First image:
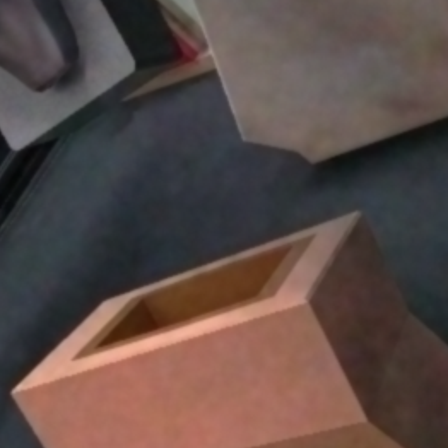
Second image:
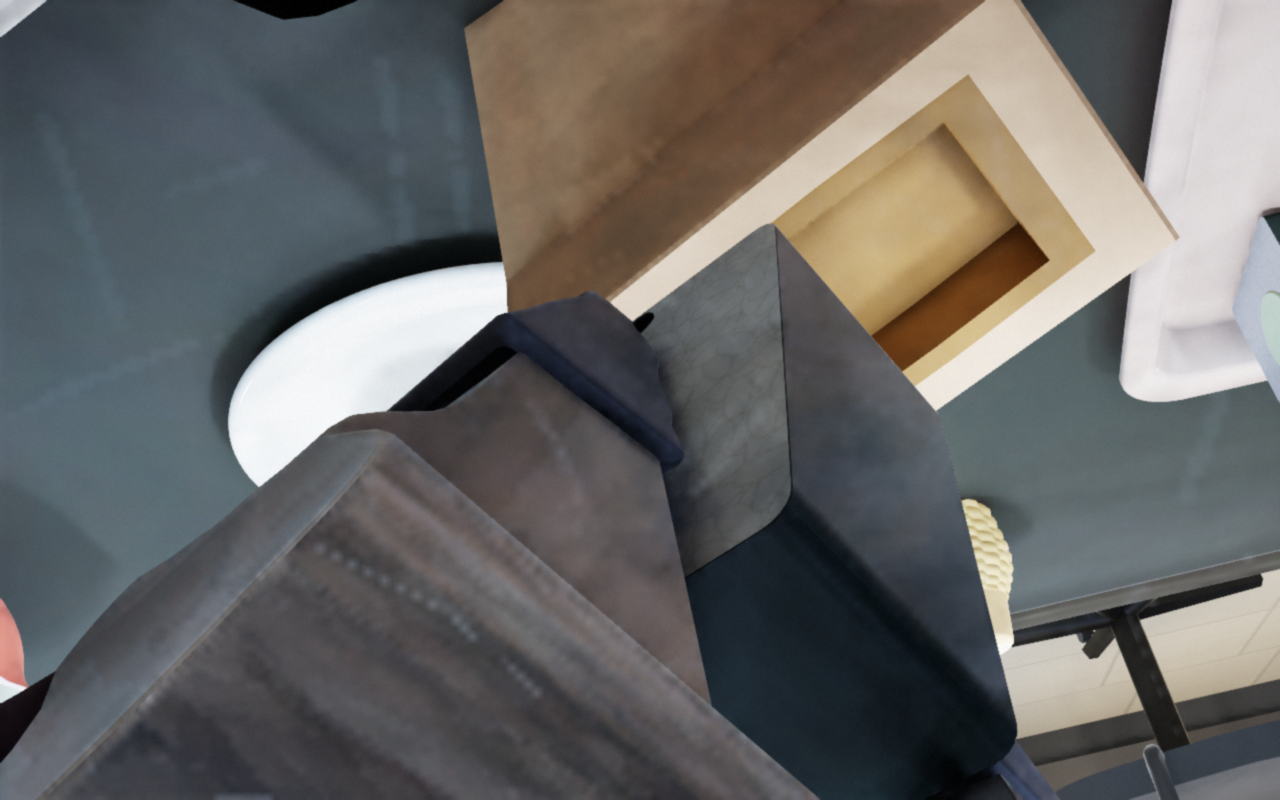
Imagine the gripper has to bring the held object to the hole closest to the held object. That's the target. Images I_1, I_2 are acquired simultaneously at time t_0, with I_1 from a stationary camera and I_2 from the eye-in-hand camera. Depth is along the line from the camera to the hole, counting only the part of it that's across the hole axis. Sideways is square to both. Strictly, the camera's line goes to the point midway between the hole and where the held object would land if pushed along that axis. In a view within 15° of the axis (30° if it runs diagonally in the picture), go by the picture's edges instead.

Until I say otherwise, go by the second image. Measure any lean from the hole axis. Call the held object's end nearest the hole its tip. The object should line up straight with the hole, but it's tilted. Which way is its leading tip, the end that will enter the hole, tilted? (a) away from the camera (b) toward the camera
a
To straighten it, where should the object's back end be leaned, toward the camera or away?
It should be leaned away from the camera.
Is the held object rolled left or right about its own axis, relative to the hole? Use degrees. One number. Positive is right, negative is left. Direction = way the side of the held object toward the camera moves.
-0.8
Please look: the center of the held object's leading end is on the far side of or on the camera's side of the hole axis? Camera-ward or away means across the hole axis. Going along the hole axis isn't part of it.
camera's side
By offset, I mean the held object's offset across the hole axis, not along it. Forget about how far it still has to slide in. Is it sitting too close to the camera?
Yes
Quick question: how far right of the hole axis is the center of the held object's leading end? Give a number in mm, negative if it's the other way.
-21
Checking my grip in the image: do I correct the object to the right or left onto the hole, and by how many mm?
Right, 21 mm
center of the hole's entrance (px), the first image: [193, 297]
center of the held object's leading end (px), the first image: [100, 105]
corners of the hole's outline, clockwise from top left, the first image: [143, 296], [294, 244], [255, 298], [91, 350]
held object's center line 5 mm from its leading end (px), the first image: [88, 84]
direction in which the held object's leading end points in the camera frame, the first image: [0.49, 0.87, 0.09]
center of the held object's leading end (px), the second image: [675, 439]
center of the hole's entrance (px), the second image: [858, 299]
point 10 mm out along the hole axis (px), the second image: [881, 343]
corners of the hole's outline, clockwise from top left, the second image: [664, 335], [942, 117], [1052, 263], [785, 456]
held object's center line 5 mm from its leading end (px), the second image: [672, 474]
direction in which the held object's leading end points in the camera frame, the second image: [0.06, -0.52, 0.85]
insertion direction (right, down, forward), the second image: [-0.10, -0.53, 0.84]
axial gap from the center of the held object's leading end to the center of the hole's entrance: 40 mm
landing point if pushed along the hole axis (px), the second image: [628, 231]
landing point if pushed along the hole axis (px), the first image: [185, 265]
